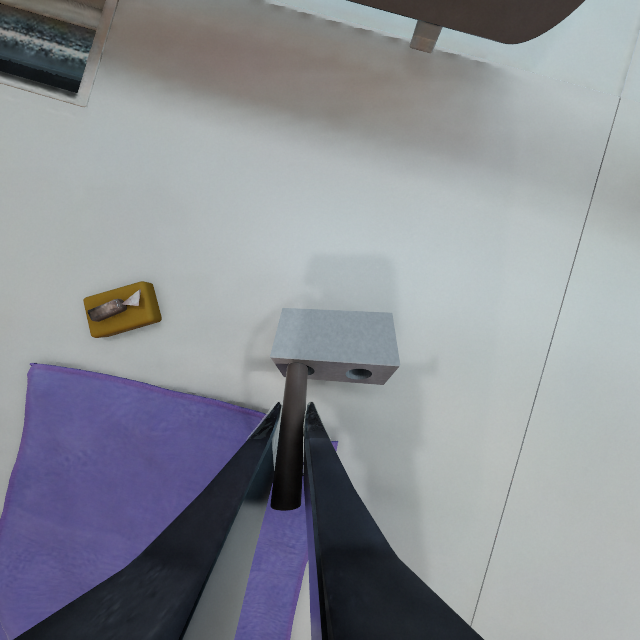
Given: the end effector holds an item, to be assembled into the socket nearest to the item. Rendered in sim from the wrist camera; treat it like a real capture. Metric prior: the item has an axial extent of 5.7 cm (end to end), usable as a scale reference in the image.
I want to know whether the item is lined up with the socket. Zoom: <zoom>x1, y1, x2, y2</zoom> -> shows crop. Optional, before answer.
<zoom>220, 300, 410, 490</zoom>
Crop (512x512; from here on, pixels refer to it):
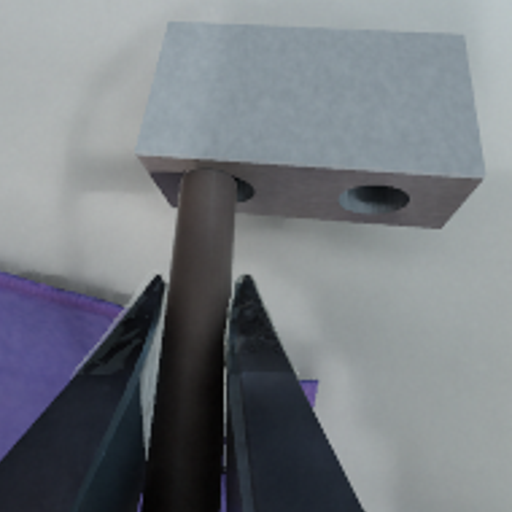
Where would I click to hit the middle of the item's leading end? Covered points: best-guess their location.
[209, 182]
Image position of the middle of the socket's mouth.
[221, 189]
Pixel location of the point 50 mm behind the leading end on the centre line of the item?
[183, 488]
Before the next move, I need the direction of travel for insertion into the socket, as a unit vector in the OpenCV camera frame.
[0.09, -0.82, 0.56]
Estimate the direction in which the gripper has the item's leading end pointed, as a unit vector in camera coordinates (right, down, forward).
[0.01, -0.81, 0.59]
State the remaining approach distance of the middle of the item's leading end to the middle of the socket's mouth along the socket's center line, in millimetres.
0.8 mm
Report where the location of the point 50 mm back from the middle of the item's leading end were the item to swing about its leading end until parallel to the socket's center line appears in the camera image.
[159, 485]
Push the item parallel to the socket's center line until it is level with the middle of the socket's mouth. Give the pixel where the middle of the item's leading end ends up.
[209, 178]
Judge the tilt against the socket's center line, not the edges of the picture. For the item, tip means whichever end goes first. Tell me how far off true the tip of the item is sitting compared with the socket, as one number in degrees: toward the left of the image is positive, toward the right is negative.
4°
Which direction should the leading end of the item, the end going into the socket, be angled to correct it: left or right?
right
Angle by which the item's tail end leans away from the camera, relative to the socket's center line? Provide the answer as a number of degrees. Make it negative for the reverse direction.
-3
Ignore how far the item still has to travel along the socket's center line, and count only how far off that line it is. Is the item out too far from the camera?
No
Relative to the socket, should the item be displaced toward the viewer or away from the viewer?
Away from the viewer
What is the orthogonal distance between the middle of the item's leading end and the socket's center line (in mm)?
6.6 mm
